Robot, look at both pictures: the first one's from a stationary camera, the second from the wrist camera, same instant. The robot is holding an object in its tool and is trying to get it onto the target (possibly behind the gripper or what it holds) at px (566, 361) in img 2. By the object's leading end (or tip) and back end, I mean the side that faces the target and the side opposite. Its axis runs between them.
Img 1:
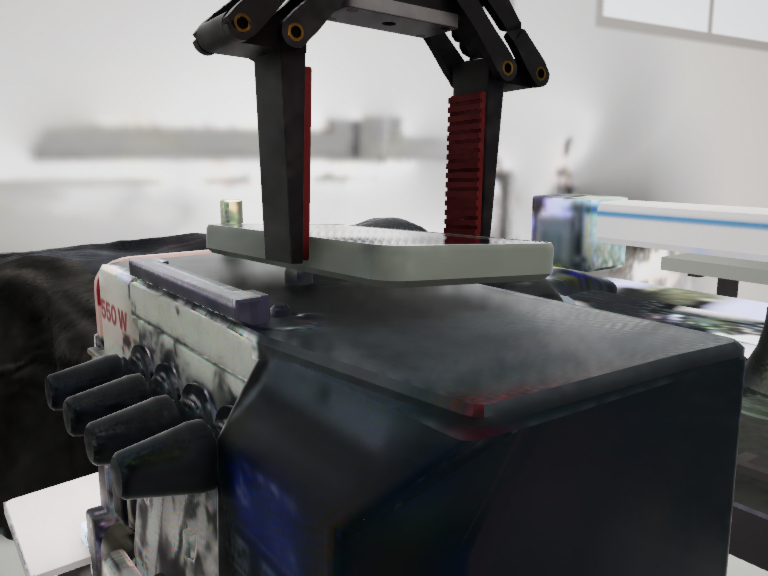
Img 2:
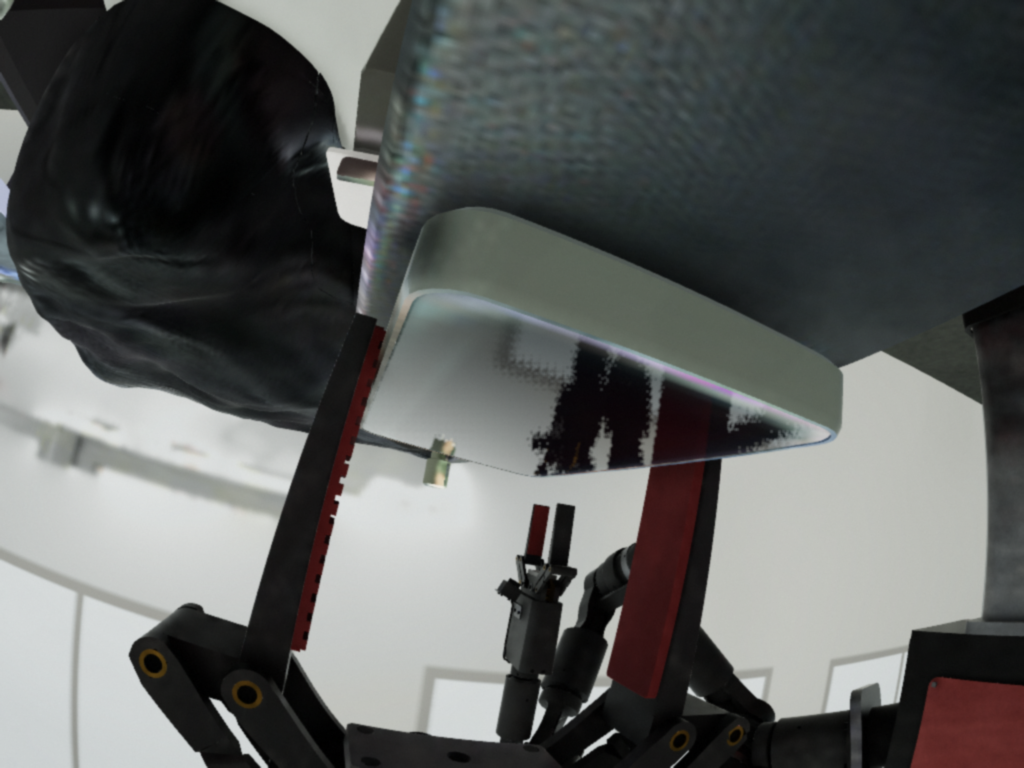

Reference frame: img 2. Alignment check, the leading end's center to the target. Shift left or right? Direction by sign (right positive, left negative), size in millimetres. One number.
12.1
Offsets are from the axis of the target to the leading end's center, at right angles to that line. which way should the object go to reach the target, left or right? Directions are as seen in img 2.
right
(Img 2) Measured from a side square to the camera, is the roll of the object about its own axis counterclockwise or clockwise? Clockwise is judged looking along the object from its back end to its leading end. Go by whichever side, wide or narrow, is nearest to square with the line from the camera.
clockwise
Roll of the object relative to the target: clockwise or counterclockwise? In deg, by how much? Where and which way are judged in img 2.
clockwise, 0.6°
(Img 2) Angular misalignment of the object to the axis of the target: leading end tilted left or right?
right
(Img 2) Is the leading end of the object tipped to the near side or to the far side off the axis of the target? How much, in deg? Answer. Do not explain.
near side, 0.6°
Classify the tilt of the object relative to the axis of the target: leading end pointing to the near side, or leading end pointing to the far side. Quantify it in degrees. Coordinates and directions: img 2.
near side, 0.6°
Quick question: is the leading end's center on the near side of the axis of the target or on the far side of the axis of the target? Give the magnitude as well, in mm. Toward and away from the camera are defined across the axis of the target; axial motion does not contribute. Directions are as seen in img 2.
near side, 0.3 mm
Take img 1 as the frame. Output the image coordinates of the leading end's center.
(356, 263)
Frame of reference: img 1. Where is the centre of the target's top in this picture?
(338, 290)
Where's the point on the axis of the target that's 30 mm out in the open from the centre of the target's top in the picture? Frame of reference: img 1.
(337, 220)
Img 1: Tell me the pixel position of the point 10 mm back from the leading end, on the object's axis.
(357, 240)
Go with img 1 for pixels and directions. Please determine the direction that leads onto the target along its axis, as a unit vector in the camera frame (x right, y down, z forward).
[0.01, 0.98, 0.18]
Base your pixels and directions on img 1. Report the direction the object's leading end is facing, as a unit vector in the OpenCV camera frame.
[-0.03, 0.99, 0.12]
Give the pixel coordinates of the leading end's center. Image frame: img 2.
(520, 389)
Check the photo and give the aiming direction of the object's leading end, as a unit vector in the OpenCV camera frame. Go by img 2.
[0.22, -0.94, 0.27]
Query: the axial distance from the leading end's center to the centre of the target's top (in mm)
10.2 mm
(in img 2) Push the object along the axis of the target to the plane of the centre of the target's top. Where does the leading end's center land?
(525, 355)
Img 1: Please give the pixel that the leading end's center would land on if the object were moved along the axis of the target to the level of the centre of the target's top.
(357, 286)
